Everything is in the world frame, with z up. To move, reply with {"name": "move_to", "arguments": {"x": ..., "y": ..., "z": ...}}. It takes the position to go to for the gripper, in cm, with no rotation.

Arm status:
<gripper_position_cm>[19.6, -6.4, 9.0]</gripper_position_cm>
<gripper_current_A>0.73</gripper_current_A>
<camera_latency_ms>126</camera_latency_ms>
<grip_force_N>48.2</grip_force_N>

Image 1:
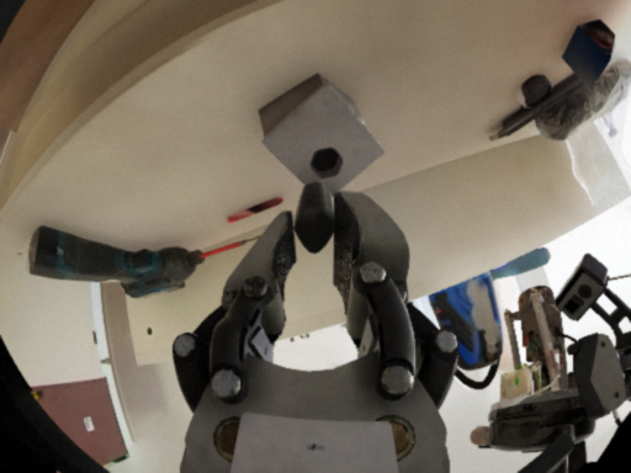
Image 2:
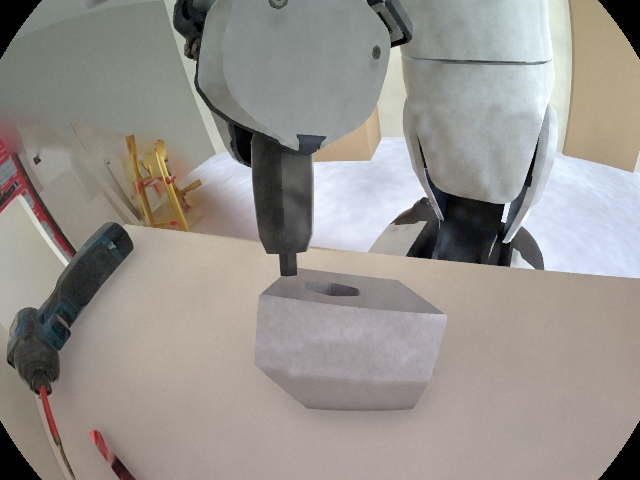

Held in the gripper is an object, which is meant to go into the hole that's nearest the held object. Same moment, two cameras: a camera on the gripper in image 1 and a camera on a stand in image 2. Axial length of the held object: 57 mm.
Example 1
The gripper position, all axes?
[19.6, -6.4, 9.0]
